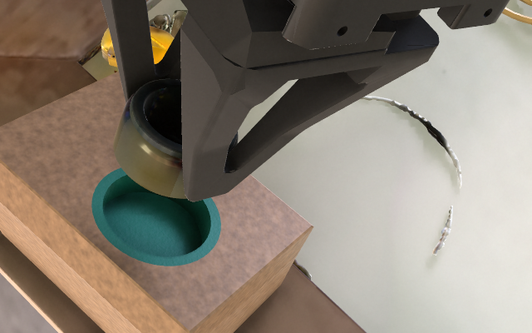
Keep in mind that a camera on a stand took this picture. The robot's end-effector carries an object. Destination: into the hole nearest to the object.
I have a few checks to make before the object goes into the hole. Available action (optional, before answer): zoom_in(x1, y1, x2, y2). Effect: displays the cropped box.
zoom_in(10, 80, 230, 300)
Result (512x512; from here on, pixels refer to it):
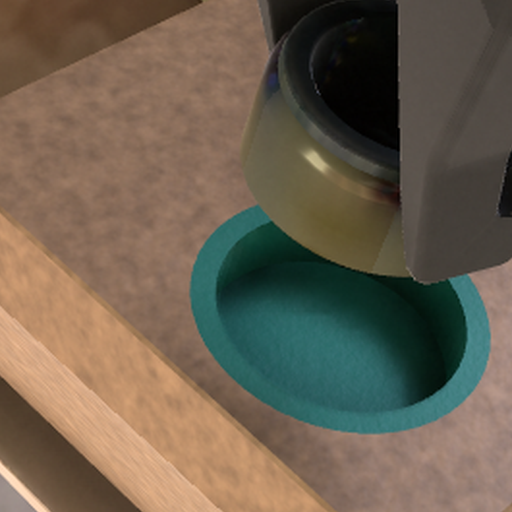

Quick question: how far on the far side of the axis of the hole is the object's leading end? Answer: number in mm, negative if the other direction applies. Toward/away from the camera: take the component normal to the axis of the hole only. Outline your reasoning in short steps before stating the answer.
Leading end at [370, 179], hole at [343, 309]
Gap along the axis ≈ 29.9 mm
Pushed straight in, it lands at [315, 324]
Its miss has a component of 23.9 px closer to the camera
Scale that way ≈ 5.15 px/mm
Offset = 23.9 / 5.15 = 4.6 mm
Answer: -4.6

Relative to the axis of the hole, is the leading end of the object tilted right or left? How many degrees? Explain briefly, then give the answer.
Leading end at [370, 179]
10 mm back along its center line: [392, 126]
If it were straight, that would be at [390, 125]
The difference has a component of 1.3 px right
At about 7.83 px/mm, that's 1.3 / 7.83 = 0.2 mm
Its back end leans asin(0.2 / 10) = 1° that way, so its leading end points left
Answer: 1 degree left

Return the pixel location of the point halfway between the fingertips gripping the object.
[384, 164]

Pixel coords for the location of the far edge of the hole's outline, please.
[375, 225]
